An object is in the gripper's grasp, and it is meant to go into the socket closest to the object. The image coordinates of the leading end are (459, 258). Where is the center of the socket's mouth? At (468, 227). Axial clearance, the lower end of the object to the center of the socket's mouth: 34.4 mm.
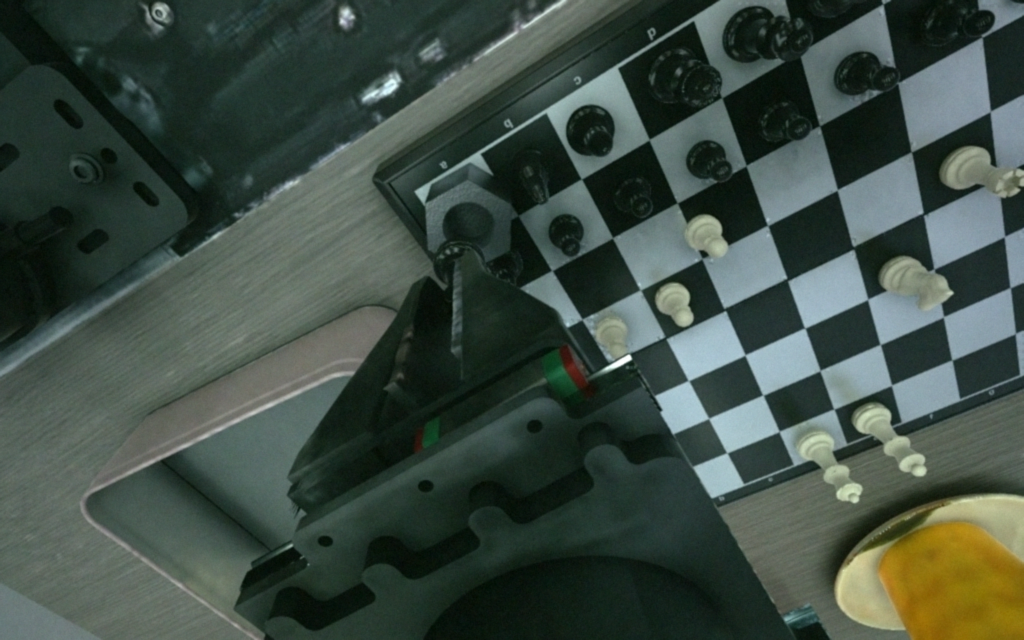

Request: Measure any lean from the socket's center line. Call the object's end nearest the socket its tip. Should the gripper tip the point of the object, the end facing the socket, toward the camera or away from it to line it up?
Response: Away from it
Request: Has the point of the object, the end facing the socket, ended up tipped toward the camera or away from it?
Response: Toward the camera
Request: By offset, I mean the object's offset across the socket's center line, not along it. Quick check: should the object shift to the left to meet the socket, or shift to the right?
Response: It should shift to the right.
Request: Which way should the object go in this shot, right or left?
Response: It should go right.
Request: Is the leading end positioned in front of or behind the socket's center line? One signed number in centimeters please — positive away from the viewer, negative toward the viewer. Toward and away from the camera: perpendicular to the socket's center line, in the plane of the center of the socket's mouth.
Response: -0.17
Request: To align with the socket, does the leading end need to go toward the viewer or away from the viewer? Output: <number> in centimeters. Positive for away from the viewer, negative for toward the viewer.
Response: +0.17
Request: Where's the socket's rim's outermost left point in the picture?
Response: (442, 224)
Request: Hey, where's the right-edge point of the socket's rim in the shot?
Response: (495, 231)
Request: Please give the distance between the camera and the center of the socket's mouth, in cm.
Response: 21.6 cm
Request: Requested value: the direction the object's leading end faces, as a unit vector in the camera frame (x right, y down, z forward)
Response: [-0.08, -0.63, 0.77]
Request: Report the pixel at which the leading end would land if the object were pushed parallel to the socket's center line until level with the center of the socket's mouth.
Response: (464, 222)
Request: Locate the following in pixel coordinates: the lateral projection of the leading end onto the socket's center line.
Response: (465, 263)
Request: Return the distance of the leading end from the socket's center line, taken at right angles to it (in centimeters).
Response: 0.26
